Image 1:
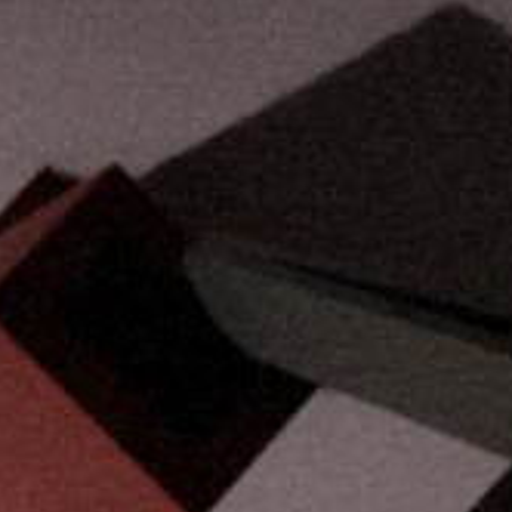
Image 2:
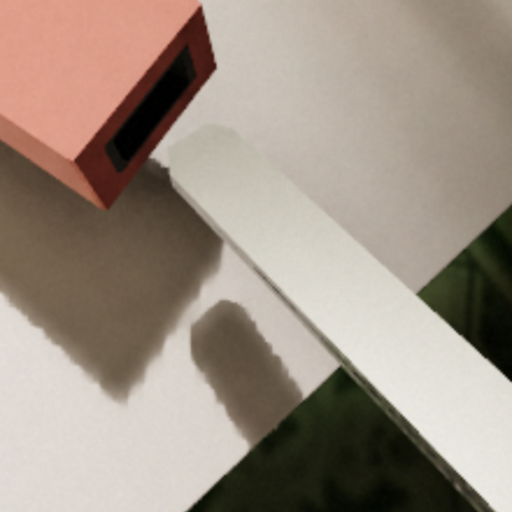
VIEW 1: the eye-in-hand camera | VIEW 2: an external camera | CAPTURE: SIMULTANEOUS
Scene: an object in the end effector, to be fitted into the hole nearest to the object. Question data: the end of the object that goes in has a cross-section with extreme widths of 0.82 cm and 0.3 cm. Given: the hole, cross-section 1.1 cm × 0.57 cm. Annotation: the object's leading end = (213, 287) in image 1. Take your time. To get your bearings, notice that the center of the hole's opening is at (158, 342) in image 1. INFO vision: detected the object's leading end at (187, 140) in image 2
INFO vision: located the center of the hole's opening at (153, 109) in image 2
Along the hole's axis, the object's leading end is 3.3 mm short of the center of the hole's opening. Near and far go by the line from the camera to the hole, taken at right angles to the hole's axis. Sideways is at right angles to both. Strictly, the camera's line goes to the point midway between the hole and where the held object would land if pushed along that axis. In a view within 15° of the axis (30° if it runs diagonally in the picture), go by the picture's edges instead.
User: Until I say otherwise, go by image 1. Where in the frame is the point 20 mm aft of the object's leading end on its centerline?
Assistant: (352, 334)
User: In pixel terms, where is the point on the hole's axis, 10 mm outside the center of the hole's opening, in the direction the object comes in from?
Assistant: (208, 322)
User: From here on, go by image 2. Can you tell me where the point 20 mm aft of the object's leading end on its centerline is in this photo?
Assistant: (323, 277)
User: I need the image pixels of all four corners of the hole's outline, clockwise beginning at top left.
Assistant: (181, 54), (189, 81), (125, 164), (112, 140)
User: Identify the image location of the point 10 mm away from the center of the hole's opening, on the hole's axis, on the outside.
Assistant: (235, 159)
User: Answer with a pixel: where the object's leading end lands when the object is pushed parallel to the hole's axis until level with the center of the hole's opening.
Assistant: (162, 125)
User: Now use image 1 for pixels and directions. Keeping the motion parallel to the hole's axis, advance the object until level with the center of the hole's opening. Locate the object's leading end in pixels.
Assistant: (197, 294)
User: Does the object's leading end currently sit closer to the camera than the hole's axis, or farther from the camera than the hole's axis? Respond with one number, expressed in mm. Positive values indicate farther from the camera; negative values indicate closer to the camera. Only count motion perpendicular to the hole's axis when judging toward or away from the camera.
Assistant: 3.7
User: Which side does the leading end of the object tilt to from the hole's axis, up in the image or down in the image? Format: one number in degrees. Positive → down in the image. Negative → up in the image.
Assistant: -16
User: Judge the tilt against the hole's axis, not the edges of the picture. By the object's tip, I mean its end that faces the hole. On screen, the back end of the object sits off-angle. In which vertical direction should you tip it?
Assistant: Up
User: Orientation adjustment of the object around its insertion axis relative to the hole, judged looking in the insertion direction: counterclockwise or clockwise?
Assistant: counterclockwise
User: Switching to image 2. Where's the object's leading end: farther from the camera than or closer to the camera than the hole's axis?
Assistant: farther
